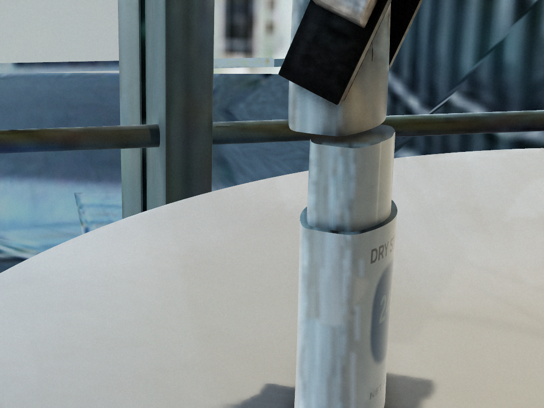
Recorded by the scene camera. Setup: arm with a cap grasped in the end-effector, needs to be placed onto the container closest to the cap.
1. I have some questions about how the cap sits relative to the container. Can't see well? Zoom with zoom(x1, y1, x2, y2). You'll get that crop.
zoom(220, 0, 450, 230)
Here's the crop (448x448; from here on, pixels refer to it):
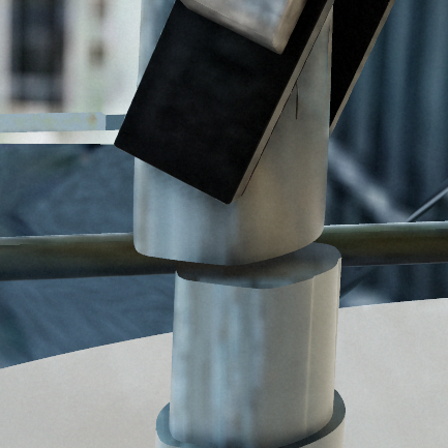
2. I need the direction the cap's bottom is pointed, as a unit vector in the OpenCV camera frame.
[-0.02, 0.95, 0.32]
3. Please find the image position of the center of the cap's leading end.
(230, 231)
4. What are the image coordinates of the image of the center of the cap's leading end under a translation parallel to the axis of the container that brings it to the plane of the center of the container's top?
(229, 245)
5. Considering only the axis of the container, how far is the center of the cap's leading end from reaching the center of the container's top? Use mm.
2.3 mm
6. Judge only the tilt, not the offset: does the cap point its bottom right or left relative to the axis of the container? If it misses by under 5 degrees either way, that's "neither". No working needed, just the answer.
neither
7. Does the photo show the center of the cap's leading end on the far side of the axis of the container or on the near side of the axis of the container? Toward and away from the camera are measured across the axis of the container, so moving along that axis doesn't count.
far side
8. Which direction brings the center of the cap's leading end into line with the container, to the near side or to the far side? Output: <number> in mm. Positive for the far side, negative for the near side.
-9.6
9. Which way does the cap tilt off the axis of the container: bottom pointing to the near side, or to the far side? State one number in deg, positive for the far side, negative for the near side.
1
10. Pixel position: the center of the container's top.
(260, 258)
